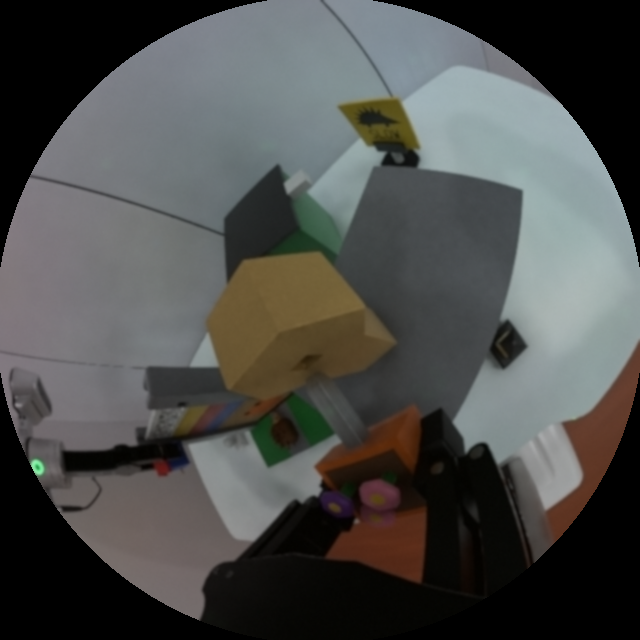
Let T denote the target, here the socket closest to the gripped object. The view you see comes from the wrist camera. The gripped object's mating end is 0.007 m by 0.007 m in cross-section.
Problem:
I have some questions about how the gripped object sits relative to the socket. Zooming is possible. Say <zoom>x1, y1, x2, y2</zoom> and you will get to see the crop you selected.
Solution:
<zoom>250, 320, 380, 450</zoom>
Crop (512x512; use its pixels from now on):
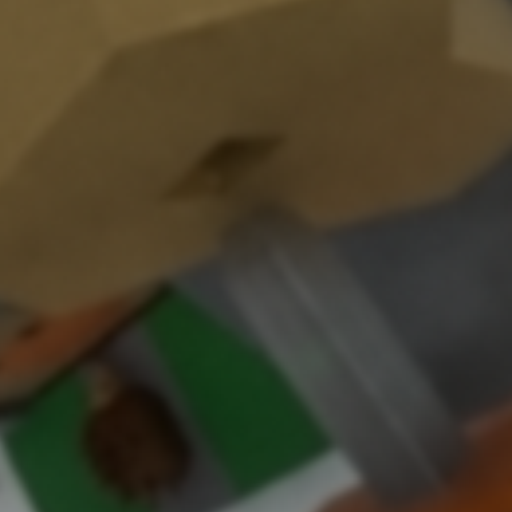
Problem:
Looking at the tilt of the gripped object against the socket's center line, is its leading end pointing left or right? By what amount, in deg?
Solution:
3° left
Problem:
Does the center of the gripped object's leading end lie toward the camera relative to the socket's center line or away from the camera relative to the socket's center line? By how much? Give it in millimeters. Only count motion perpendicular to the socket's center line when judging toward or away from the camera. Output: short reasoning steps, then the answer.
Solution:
Leading end at (245, 217), socket at (223, 169)
Gap along the axis ≈ 1.7 mm
Pushed straight in, it lands at (235, 201)
Its miss has a component of 33.8 px away from the camera
Scale that way ≈ 3.88 px/mm
Offset = 33.8 / 3.88 = 8.7 mm
Answer: 8.7 mm away
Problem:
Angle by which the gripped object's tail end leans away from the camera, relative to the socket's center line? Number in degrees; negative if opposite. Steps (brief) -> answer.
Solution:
If it were straight, the gripped object would be seen about 74° from end-on
It's seen about 85° from end-on
Its tail end leans 85 - 74 = 11° away from the camera, so its leading end points toward the camera
Answer: 11
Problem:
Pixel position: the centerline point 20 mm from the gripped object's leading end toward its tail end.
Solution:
(378, 408)
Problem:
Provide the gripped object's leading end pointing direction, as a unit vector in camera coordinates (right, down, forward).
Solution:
[-0.56, -0.78, 0.27]
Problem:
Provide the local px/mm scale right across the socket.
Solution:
13.0
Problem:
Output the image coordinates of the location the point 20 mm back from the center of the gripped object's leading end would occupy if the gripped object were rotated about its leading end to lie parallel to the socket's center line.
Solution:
(368, 419)
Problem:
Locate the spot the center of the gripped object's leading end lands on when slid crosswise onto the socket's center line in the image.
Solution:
(234, 187)
